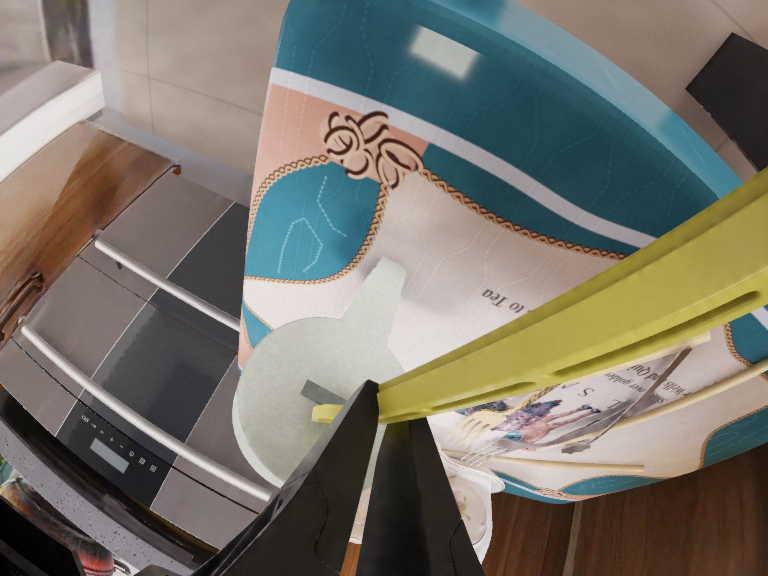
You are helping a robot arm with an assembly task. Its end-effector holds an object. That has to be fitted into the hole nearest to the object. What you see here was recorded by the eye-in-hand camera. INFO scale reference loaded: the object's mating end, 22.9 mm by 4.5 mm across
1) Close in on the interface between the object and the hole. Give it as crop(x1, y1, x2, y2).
crop(270, 310, 460, 500)
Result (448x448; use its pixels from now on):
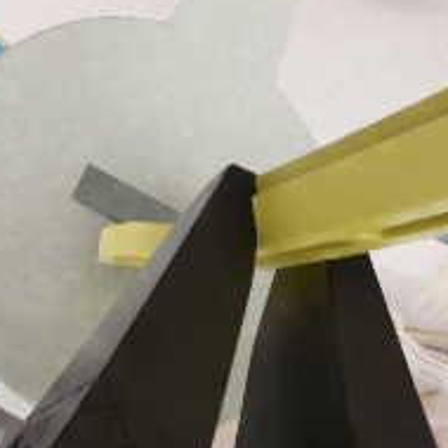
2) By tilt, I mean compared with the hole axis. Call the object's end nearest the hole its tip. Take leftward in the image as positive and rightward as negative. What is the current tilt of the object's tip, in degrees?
-2.3°
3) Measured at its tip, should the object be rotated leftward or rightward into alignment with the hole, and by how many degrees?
Leftward, 2.3°
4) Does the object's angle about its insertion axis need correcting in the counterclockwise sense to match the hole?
No.
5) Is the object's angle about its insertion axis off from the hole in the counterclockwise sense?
Yes.
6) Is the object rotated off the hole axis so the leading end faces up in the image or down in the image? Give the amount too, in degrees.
up, 6.4 degrees
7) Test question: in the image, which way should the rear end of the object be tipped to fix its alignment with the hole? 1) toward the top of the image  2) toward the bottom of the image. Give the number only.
1
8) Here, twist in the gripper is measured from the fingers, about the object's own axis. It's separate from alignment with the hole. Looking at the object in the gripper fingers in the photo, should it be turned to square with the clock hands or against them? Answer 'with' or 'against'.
with
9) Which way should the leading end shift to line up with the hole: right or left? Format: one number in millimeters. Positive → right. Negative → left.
-1.7
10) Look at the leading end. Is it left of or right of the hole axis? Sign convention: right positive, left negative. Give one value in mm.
+1.7
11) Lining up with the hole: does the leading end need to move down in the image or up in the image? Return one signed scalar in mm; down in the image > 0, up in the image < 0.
-7.1
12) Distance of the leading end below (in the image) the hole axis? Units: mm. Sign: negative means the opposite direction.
+7.1
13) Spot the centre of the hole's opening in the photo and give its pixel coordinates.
(147, 217)
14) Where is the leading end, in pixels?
(160, 257)
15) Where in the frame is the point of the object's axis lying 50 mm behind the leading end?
(285, 222)
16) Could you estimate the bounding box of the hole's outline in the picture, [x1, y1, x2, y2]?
[70, 162, 221, 269]
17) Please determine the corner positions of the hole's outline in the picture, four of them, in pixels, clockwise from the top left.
(88, 162), (221, 233), (207, 269), (70, 198)
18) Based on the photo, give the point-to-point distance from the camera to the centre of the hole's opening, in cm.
14.9 cm
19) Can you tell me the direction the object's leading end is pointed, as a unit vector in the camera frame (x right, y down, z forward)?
[-0.38, 0.39, 0.84]
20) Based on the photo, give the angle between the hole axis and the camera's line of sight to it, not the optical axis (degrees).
22.2 degrees
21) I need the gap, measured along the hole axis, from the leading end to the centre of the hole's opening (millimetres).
2.2 mm
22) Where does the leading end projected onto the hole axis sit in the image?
(151, 214)
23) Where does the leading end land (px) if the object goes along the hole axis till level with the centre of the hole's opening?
(155, 260)
